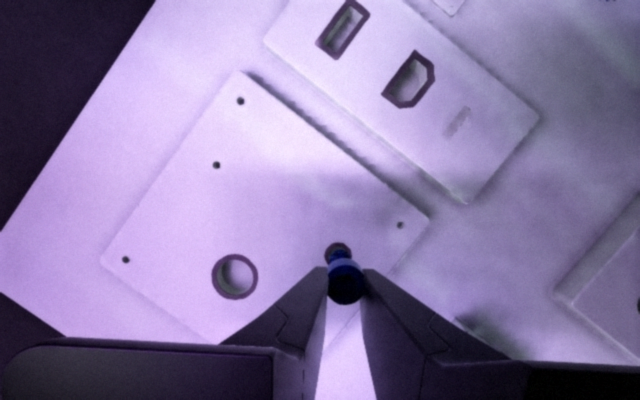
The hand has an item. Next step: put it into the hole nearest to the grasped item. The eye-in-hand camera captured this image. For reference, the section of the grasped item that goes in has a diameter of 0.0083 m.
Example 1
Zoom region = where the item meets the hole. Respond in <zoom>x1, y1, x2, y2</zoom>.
<zoom>280, 190, 380, 290</zoom>
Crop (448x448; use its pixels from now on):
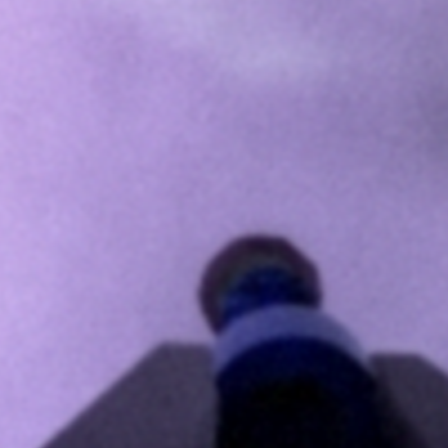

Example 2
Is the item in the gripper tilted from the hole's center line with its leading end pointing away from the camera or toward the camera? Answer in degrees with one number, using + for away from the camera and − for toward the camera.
1

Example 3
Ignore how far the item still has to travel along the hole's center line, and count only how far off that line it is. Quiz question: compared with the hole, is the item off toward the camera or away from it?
Toward it

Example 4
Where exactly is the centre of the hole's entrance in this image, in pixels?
(260, 296)

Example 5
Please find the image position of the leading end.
(270, 310)

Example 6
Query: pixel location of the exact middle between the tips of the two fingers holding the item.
(268, 415)

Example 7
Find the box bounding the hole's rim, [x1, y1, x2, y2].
[218, 255, 303, 338]

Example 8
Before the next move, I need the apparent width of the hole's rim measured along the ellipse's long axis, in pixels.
86 px

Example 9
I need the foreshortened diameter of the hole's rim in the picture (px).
83 px

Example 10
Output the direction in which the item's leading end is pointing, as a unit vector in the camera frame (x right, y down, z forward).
[0.01, -0.10, 0.99]

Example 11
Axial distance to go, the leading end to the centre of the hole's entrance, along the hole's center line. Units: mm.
20.3 mm

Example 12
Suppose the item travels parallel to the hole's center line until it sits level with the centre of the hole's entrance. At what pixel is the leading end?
(257, 251)
